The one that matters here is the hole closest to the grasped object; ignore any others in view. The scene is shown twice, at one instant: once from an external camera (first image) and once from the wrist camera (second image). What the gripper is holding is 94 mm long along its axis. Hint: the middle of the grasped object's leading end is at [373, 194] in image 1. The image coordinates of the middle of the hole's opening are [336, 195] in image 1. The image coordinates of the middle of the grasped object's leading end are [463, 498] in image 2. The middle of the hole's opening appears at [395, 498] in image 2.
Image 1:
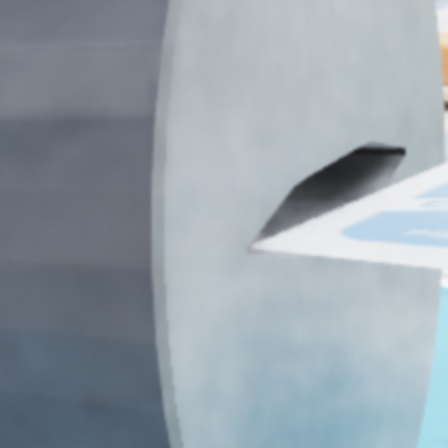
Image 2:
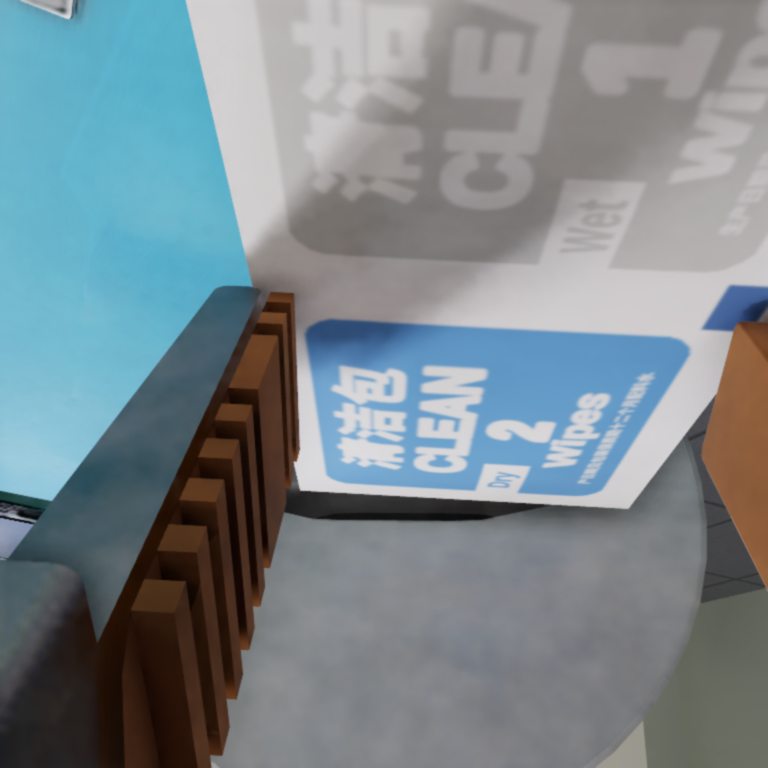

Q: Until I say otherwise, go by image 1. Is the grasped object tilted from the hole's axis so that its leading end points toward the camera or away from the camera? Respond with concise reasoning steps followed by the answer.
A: If it were straight, the grasped object would be seen about 75° from end-on
It's seen about 68° from end-on
Its rear end leans 75 - 68 = 7° toward the camera, so its leading end points away from the camera
So: Away
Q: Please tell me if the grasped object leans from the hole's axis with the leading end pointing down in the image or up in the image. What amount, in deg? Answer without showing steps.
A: Up, 3°
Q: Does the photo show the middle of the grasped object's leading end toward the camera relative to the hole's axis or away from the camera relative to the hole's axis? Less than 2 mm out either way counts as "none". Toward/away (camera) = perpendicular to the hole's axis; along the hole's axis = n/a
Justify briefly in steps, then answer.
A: Image 1: leading end at [373, 194], hole at [336, 195]
Image 2: leading end at [463, 498], hole at [395, 498]
Let g be the gap along the axis, d the offset away from image 1's camera, and s the offset downward in image 1
s ≈ -0.2 mm
In image 1 it looks 2.9 mm out along the axis: 0.96 g + 0.27 d = 2.9
In image 2 it looks 8.7 mm across the axis (right is positive): -0.84 d + 0.54 s = 8.7
Solving: g = 6.0 mm, d = -10.5 mm
So: Toward
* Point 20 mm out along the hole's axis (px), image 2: [375, 442]
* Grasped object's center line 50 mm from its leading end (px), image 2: [518, 277]
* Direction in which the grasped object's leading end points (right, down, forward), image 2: [0.00, 0.49, 0.87]
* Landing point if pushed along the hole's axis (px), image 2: [465, 513]
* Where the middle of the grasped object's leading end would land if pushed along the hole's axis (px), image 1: [302, 192]
